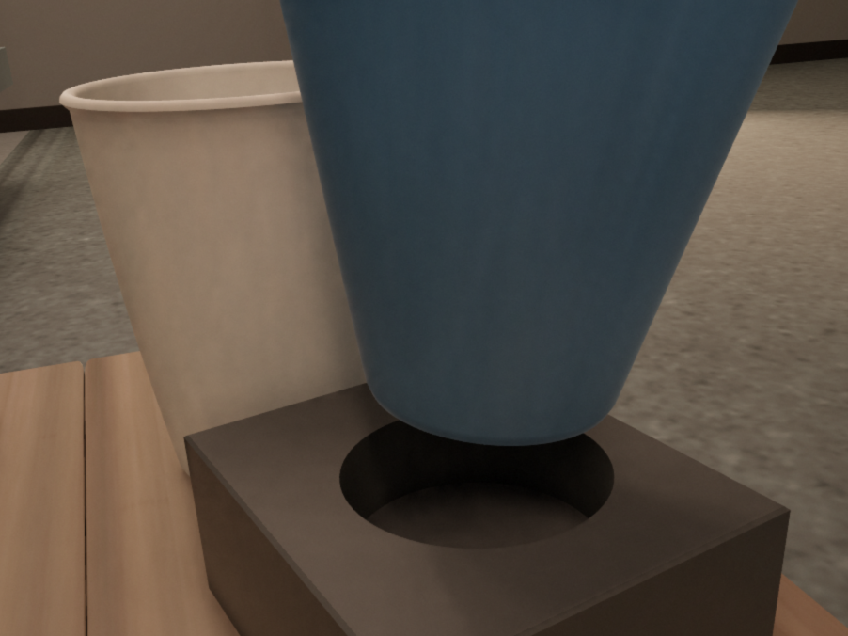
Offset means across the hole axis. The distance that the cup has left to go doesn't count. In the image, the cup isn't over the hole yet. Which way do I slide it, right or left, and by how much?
Left, 2.7 mm
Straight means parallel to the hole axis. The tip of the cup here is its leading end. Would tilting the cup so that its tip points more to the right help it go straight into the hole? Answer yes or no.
yes
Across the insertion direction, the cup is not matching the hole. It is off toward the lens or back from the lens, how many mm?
Toward the lens, 6.6 mm.
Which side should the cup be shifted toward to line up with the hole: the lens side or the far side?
the far side
